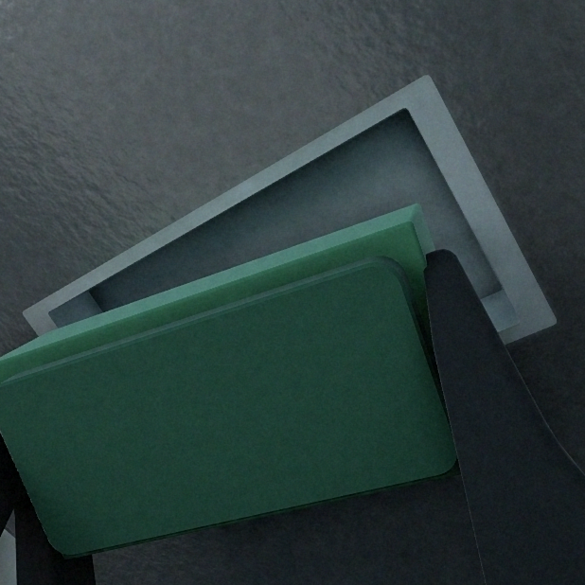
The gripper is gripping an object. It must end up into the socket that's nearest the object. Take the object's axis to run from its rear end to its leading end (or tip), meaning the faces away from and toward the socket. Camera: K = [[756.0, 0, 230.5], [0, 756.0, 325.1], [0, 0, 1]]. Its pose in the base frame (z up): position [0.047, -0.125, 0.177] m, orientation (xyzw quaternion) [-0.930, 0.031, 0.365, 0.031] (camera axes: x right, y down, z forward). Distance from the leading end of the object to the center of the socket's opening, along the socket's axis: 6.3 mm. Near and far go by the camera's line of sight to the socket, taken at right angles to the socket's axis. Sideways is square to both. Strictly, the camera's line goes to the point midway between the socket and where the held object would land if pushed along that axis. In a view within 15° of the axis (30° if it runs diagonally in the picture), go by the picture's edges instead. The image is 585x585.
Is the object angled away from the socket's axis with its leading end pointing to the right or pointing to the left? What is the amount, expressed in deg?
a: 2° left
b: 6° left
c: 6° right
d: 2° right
c

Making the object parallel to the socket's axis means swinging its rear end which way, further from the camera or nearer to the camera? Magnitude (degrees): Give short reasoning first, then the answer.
Leading end at x=251, y=368
20 mm back along its center line: x=212, y=416
If it were straight, that would be at x=218, y=440
The difference has a component of 17.6 px nearer to the camera
At about 6.16 px/mm, that's 17.6 / 6.16 = 2.9 mm
Its rear end leans asin(2.9 / 20) = 8° that way, so its leading end points further from the camera
So: 8° further

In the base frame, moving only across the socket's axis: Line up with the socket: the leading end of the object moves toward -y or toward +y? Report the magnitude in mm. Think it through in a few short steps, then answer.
Move to the right ≈ -1.5 mm, along [0.66, -0.46, -0.60]
Move further from the camera ≈ -5.9 mm, along [-0.65, -0.75, -0.14]
y: -1.5 × -0.46 + -5.9 × -0.75 = 5.1 mm
So: 5.1 mm +y

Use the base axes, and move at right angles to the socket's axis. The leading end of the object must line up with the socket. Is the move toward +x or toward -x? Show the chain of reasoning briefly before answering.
Move to the right ≈ -1.5 mm, along [0.66, -0.46, -0.60]
Move further from the camera ≈ -5.9 mm, along [-0.65, -0.75, -0.14]
x: -1.5 × 0.66 + -5.9 × -0.65 = 2.8 mm
So: +x

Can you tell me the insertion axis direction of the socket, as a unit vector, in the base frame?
[-0.38, 0.48, -0.79]

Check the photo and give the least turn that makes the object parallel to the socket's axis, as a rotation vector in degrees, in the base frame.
[9, 1, -4]

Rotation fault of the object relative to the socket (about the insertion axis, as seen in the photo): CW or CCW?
CW

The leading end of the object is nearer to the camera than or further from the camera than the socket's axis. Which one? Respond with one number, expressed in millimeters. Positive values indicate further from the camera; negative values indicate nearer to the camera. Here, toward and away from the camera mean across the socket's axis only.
5.9

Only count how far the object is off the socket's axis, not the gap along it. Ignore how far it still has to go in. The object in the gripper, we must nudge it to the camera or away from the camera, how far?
To the camera, 5.9 mm.

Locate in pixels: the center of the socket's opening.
x=265, y=317

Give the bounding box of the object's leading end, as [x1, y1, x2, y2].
[46, 202, 489, 500]

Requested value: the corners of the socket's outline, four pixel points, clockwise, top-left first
x=47, y=312, x=406, y=106, x=521, y=322, x=161, y=471

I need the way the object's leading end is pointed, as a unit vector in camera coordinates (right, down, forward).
[0.28, -0.26, 0.92]

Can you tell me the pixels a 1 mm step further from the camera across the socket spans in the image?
5.6

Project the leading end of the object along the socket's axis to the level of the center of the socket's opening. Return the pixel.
x=259, y=350
